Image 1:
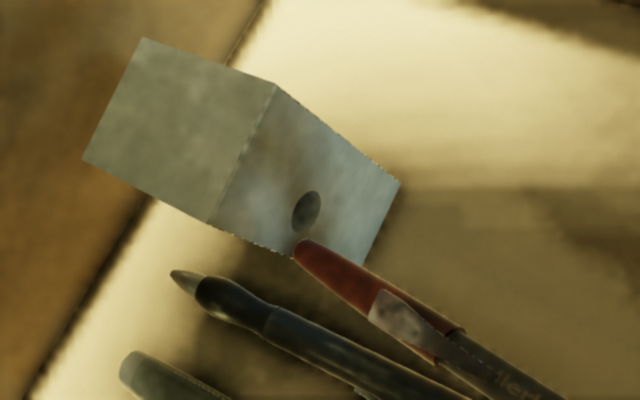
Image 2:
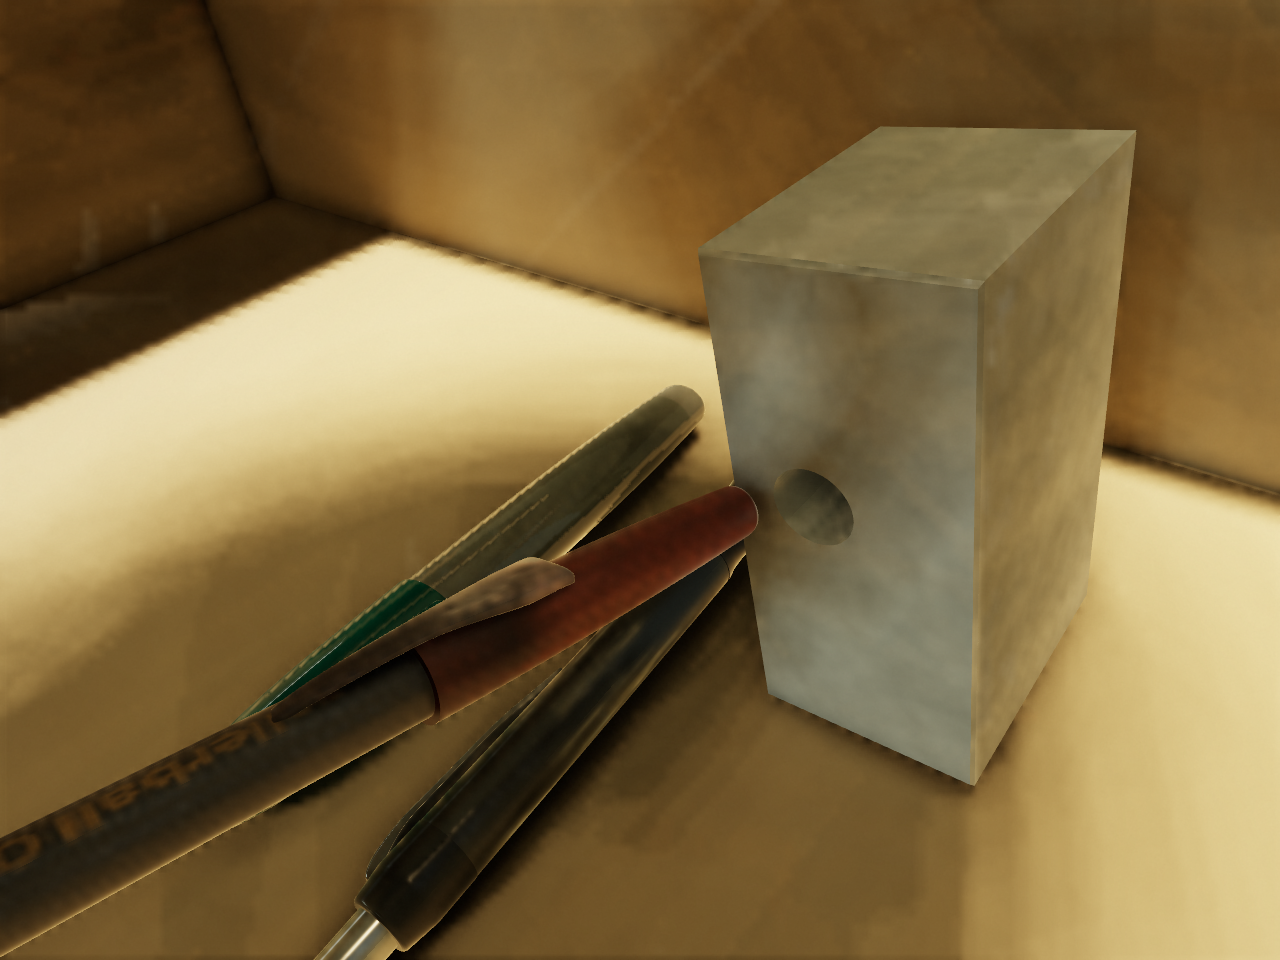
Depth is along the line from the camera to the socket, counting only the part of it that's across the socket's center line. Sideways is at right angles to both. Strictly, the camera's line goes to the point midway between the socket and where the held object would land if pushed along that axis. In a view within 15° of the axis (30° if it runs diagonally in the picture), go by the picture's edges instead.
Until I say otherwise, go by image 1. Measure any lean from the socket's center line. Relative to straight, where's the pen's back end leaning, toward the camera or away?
It's leaning toward the camera.
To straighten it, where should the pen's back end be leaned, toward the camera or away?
It should be leaned away from the camera.
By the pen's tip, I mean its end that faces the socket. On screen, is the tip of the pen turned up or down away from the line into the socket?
up
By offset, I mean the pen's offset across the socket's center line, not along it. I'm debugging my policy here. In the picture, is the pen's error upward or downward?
Downward
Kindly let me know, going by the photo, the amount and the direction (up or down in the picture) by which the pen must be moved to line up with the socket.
Up, 10.0 mm
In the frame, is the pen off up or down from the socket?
down
